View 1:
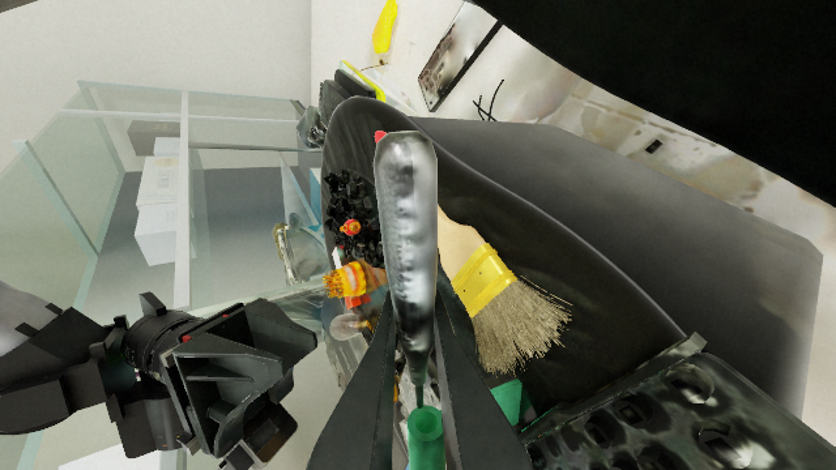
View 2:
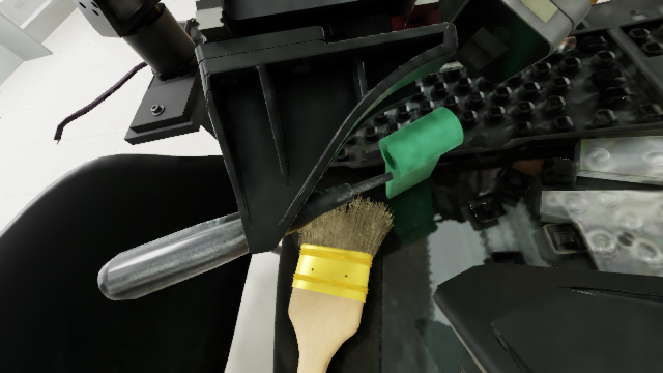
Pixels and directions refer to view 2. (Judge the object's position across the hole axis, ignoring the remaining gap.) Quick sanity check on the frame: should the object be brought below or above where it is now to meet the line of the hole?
Above
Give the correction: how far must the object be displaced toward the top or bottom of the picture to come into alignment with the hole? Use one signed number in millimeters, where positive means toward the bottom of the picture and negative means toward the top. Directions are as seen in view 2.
-8.2 mm
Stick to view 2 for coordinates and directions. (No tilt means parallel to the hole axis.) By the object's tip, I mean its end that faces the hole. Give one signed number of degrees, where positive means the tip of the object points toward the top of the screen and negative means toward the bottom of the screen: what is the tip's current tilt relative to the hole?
-8
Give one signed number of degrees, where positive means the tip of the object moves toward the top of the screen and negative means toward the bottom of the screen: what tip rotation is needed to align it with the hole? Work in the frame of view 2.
8
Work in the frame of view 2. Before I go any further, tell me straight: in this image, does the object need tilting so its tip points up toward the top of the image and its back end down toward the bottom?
Yes
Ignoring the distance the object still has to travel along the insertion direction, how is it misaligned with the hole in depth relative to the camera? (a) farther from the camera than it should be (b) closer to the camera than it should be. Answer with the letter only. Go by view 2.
b
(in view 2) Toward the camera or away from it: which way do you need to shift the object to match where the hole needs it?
Away
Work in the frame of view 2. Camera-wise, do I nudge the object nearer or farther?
farther
